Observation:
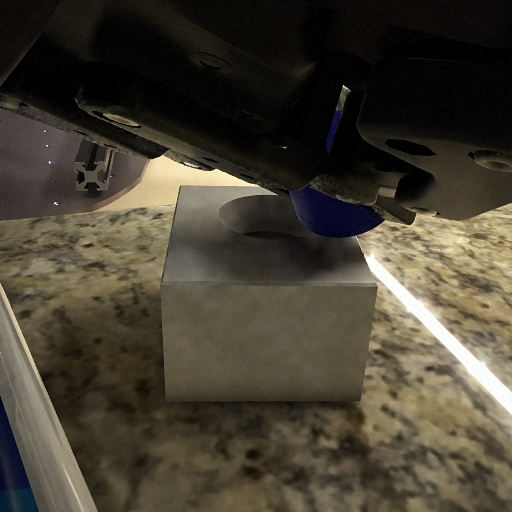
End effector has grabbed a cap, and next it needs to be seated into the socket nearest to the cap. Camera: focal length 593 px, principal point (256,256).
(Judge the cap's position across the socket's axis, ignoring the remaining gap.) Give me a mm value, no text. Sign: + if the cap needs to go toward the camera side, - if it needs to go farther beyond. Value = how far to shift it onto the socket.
-3
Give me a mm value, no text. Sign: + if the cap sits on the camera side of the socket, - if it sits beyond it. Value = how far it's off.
3
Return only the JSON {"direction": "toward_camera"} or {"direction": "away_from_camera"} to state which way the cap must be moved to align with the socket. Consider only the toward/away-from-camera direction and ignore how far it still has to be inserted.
{"direction": "away_from_camera"}
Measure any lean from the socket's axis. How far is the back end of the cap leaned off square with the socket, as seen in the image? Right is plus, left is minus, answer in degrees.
-16°
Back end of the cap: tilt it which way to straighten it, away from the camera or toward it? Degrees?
Away from the camera, 23°
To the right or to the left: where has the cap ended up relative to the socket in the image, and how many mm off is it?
To the right, 22 mm
